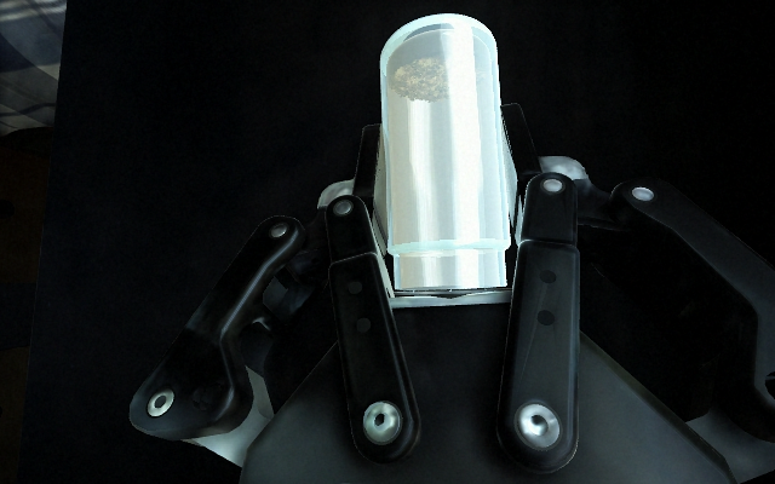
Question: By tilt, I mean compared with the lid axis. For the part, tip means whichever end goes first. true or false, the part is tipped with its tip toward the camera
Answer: false
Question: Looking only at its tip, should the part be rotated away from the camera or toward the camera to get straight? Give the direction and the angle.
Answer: Toward the camera, 2°
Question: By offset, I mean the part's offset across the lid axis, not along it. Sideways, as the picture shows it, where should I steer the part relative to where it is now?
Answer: Further right
